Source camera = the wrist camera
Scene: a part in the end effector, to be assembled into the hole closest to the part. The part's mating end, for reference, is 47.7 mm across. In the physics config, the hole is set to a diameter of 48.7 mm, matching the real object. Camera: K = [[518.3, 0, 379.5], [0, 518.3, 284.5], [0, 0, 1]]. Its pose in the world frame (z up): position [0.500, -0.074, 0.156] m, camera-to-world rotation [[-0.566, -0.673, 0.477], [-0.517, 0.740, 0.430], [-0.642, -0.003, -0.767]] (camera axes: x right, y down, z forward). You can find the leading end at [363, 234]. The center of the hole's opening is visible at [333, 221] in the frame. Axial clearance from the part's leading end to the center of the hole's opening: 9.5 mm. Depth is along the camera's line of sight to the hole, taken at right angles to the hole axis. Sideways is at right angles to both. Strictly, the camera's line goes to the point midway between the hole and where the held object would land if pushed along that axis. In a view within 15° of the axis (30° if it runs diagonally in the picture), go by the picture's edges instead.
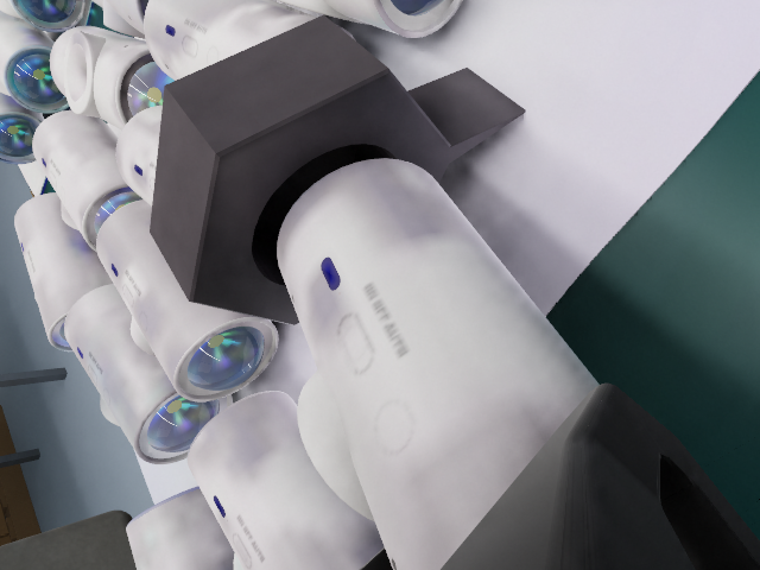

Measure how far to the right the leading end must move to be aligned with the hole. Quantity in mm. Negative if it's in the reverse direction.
-3.8
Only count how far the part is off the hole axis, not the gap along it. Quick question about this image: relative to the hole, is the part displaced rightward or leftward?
It's displaced rightward.
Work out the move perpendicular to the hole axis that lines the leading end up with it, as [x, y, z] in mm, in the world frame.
[0.0, 3.2, 2.1]
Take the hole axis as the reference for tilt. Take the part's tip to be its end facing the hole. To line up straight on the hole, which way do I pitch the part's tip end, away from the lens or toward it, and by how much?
Toward the lens, 12°
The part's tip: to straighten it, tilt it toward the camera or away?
Toward, by 12°.
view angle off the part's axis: 45°
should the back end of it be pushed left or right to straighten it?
right
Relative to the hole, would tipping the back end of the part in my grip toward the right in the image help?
Yes
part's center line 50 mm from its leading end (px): [447, 382]
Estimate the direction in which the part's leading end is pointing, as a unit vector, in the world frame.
[0.97, -0.04, -0.25]
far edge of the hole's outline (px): [364, 256]
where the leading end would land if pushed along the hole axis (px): [344, 213]
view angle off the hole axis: 53°
